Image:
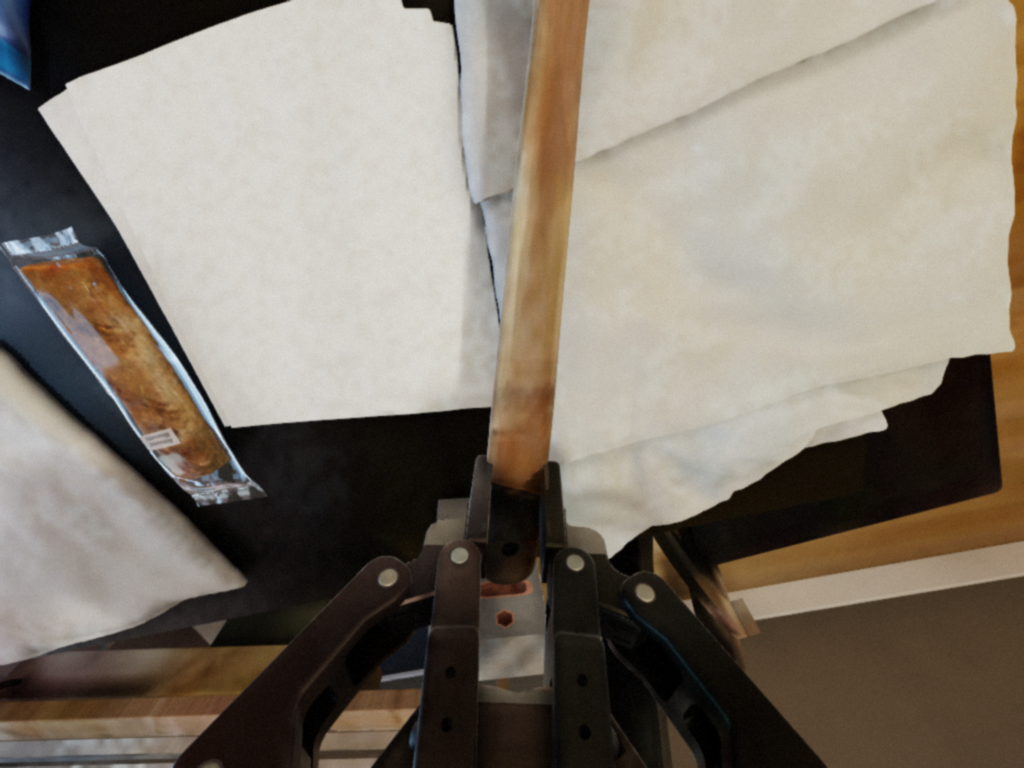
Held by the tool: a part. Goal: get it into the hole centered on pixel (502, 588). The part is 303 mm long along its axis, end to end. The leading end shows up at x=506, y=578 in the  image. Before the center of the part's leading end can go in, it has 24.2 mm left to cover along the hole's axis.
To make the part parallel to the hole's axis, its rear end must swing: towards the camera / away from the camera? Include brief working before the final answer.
If it were straight, the part would be seen about 38° from end-on
It's seen about 41° from end-on
Its rear end leans 41 - 38 = 3° away from the camera, so its leading end points towards the camera
Answer: towards
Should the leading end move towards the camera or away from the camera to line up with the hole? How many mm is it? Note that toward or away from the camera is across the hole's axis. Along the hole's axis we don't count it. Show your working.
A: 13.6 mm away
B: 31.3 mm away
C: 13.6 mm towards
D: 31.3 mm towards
Leading end at x=506, y=578, hole at x=502, y=588
Gap along the axis ≈ 24.2 mm
Pushed straight in, it lands at x=506, y=614
Its miss has a component of 26.2 px towards the camera
Scale that way ≈ 1.93 px/mm
Offset = 26.2 / 1.93 = 13.6 mm
Answer: A
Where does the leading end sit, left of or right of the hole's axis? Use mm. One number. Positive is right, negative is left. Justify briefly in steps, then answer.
Leading end at x=506, y=578, hole at x=502, y=588
Gap along the axis ≈ 24.2 mm
Pushed straight in, it lands at x=506, y=614
Its miss has a component of 4.2 px right
Scale that way ≈ 2.12 px/mm
Offset = 4.2 / 2.12 = 2.0 mm
Answer: +2.0
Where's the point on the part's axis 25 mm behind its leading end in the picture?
x=510, y=534
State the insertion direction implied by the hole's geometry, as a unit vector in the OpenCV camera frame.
[-0.01, 0.89, 0.45]
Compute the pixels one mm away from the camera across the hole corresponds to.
1.8
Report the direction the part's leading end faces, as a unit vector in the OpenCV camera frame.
[-0.07, 0.91, 0.41]
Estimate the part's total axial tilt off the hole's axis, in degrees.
4
